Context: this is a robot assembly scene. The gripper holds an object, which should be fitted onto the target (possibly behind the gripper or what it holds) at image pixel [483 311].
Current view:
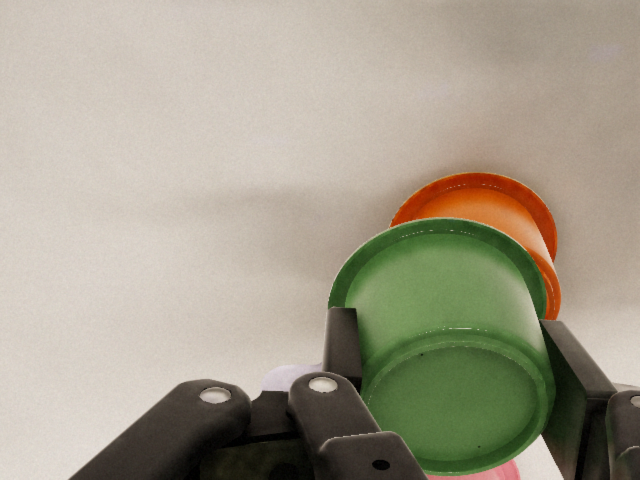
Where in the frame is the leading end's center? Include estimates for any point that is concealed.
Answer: (435, 308)

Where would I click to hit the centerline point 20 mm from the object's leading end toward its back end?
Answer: (444, 360)

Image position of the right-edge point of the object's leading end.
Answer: (544, 289)

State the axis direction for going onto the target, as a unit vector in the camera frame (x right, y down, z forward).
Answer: [0.07, -0.51, 0.86]

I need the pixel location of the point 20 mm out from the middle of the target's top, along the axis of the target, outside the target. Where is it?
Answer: (494, 361)

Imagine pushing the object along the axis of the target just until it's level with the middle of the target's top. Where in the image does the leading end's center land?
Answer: (433, 296)

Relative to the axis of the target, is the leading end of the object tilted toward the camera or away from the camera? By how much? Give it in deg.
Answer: 1° toward

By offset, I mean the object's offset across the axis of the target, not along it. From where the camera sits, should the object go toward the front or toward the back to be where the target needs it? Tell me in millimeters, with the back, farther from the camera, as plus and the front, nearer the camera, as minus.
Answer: +7 mm

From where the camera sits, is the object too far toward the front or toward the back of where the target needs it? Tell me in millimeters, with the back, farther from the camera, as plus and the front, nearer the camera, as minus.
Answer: -7 mm

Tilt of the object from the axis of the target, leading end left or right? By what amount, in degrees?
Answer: 2° left
